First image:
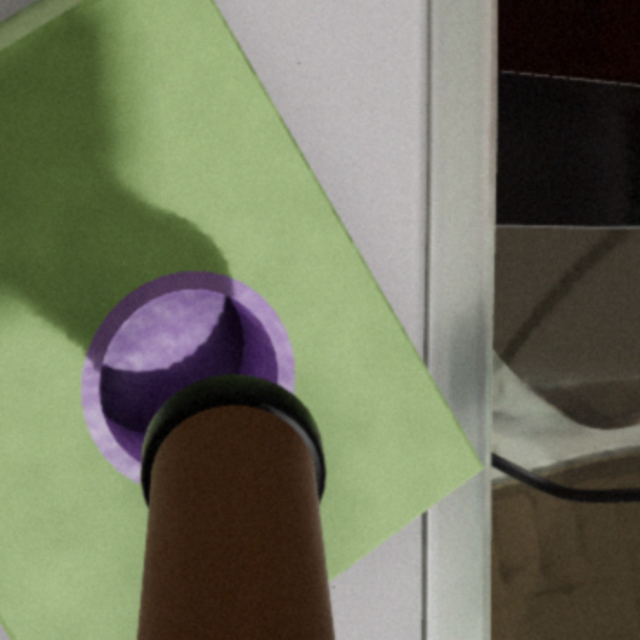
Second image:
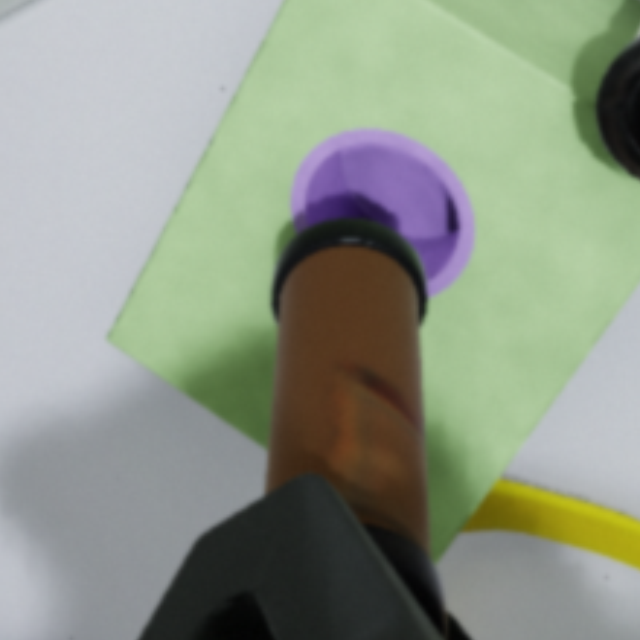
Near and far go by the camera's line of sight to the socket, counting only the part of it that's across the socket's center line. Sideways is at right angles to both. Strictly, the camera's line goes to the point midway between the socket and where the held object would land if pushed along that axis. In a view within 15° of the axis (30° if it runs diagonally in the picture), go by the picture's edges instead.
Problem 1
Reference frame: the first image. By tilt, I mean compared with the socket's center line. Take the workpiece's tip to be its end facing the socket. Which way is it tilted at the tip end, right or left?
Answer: right
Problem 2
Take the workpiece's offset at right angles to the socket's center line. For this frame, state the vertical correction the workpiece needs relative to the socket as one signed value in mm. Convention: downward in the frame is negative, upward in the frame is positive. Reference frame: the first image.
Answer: +2.2 mm
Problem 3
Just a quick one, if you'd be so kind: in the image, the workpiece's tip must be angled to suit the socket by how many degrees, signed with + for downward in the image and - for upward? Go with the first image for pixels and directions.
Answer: +14°
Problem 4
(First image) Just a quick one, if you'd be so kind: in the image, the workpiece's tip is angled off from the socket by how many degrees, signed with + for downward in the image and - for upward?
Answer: -14°
